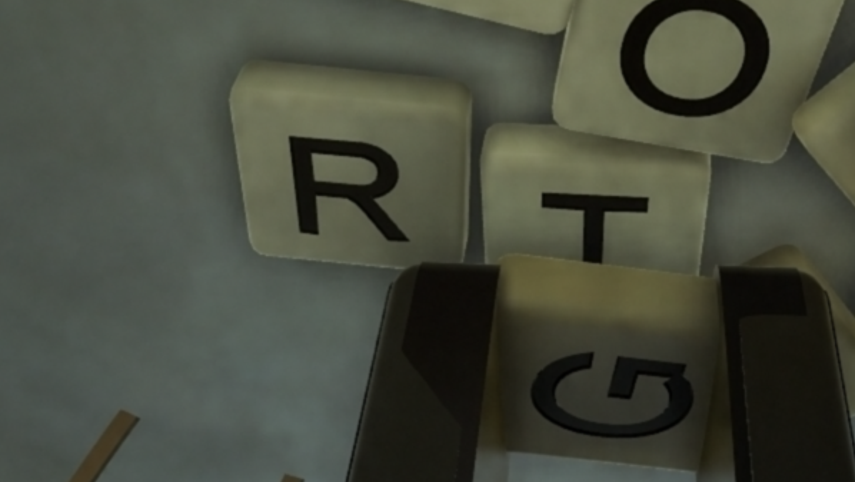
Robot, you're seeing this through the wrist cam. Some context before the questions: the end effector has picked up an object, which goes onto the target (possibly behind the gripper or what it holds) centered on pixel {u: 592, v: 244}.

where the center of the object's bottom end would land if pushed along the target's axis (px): (615, 225)
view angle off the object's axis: 54.1°
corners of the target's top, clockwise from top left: (476, 153), (714, 165), (694, 324), (485, 313)

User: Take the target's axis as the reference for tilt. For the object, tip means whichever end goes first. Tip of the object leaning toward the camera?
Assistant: Yes

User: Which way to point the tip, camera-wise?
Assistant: Away from the camera.

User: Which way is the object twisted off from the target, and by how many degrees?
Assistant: Clockwise, 6.9°

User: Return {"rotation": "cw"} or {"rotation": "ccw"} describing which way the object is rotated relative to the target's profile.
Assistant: {"rotation": "cw"}

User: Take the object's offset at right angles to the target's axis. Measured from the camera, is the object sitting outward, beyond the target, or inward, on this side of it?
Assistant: Inward

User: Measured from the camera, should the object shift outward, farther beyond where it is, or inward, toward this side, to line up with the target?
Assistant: Outward
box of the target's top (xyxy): [476, 153, 714, 324]
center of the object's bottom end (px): (610, 343)

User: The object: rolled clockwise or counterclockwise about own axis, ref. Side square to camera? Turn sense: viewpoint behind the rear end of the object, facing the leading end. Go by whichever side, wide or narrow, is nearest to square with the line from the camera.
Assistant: clockwise
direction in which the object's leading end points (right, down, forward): [0.04, -0.67, 0.74]

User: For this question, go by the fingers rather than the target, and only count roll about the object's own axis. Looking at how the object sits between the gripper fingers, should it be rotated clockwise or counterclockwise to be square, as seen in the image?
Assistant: Counterclockwise

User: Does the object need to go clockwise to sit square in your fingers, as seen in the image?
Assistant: No
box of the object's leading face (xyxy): [476, 246, 765, 425]
